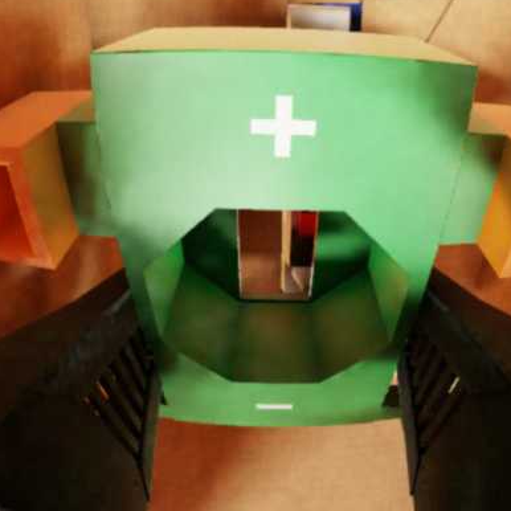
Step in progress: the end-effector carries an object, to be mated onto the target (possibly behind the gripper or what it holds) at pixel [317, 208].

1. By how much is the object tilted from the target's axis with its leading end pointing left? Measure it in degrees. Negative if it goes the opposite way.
+0.4

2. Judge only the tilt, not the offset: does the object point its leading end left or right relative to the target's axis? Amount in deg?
left, 0.4°

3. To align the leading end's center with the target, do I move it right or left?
right

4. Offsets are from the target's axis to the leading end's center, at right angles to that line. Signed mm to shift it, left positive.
-11 mm

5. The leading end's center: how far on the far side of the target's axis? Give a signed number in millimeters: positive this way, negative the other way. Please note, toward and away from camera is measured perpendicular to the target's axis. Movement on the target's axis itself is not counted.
+3

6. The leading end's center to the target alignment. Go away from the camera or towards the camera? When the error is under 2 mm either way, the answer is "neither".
towards

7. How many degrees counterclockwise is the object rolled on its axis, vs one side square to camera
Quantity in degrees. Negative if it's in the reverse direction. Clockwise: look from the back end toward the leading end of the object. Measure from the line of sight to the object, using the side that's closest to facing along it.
-1.2

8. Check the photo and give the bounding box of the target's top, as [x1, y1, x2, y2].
[287, 132, 354, 268]

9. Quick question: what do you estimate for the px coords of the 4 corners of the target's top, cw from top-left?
(291, 132), (354, 134), (338, 268), (287, 268)

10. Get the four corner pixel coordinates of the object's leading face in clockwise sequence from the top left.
(152, 28), (413, 37), (358, 343), (189, 340)

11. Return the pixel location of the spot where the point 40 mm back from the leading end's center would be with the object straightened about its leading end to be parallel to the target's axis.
(275, 346)

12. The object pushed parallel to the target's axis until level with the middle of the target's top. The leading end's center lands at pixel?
(277, 218)
